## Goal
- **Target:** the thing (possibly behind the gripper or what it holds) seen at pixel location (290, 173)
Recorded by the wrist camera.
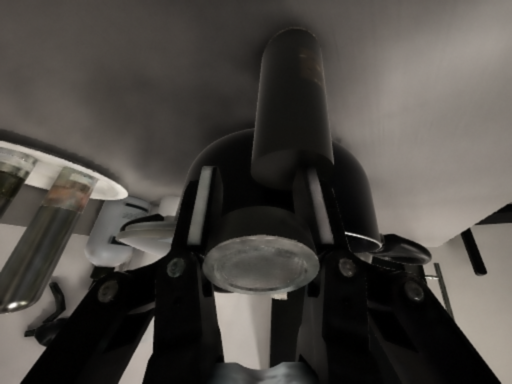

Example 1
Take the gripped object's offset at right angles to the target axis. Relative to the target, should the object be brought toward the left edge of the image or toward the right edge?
It should be brought toward the right edge.

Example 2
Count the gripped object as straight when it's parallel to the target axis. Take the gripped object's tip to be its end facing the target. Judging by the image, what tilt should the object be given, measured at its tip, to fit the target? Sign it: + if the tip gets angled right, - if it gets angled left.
6°

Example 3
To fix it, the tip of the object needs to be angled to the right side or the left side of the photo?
It needs to be angled to the right side.

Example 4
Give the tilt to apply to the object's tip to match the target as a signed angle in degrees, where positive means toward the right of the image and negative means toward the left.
+6°

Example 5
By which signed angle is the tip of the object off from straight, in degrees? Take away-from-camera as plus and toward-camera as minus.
+27°

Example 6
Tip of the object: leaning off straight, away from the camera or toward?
Away

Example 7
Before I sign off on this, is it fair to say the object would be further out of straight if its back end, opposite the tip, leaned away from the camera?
No

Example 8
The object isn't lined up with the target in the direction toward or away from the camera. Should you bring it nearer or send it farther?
Farther
